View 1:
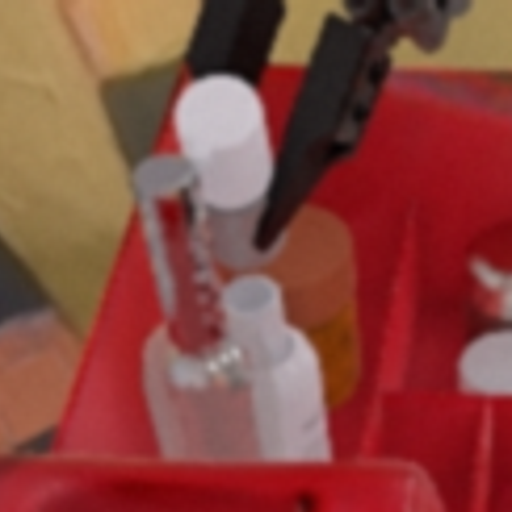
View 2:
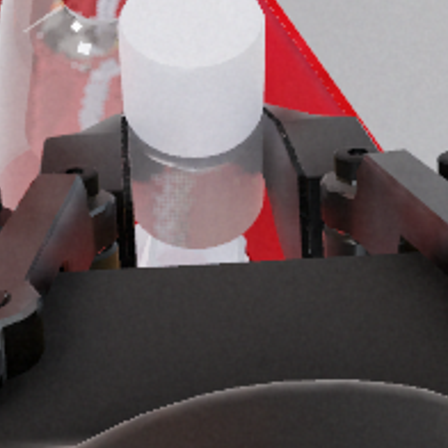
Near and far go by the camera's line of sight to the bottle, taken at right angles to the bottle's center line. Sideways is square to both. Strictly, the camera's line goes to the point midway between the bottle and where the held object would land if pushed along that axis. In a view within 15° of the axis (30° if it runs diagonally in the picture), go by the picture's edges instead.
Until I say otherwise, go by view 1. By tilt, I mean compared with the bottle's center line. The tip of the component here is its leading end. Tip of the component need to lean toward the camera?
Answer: Yes
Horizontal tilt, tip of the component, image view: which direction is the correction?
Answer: Left
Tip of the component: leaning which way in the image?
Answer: Right
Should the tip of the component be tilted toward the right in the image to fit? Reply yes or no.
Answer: no
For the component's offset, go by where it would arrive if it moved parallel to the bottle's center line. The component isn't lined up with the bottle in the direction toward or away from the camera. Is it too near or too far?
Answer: Too near
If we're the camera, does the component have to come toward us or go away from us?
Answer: away from us
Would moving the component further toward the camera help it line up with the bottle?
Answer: No
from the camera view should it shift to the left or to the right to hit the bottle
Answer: to the left
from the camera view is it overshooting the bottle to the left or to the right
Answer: to the right
